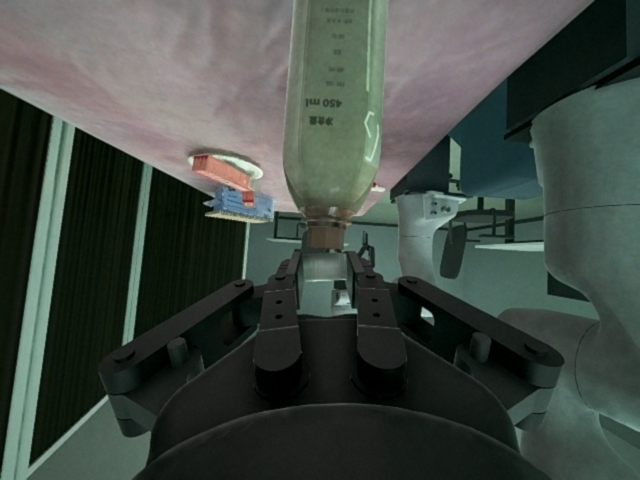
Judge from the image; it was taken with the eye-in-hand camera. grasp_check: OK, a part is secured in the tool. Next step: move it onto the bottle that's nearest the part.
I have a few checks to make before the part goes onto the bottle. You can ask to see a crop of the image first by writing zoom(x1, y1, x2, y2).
zoom(270, 210, 370, 310)
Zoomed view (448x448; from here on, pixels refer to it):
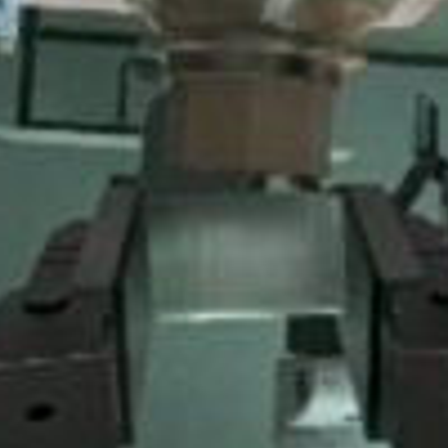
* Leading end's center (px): x=244, y=203
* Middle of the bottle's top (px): x=246, y=172
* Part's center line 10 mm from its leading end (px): x=248, y=271
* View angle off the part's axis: 84°
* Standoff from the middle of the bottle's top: 4.4 mm
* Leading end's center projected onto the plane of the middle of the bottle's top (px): x=246, y=173

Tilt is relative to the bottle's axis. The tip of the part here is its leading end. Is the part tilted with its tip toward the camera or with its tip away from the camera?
It's tilted 7° with its tip away from the camera.

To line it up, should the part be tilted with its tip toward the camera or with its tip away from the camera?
Tilt it 7° with its tip toward the camera.

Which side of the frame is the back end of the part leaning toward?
Right

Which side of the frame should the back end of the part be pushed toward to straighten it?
Left
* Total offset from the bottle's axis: 5.3 mm
